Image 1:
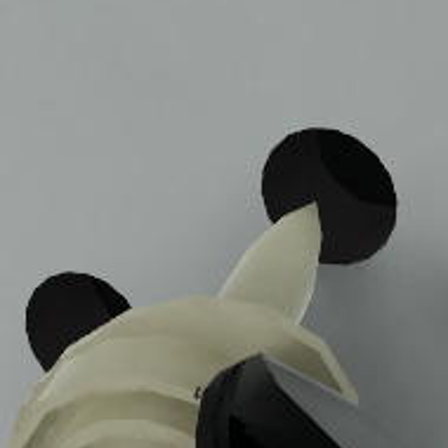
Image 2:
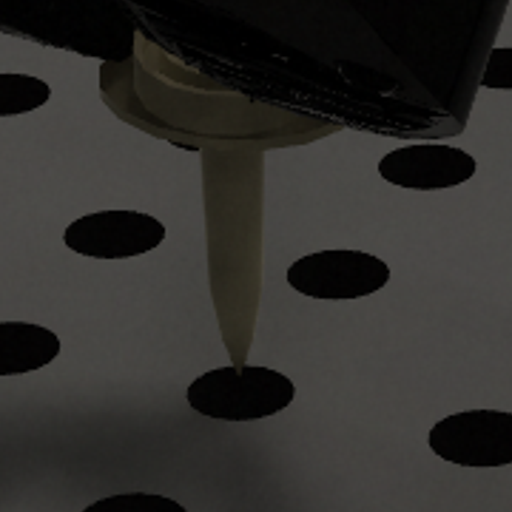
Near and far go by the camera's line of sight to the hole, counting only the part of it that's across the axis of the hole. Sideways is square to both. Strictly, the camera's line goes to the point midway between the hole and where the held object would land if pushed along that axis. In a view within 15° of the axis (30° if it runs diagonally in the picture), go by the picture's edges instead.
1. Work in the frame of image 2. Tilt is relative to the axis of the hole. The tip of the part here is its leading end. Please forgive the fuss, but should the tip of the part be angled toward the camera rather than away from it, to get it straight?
Yes

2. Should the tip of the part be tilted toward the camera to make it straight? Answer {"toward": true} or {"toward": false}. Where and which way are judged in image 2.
{"toward": true}
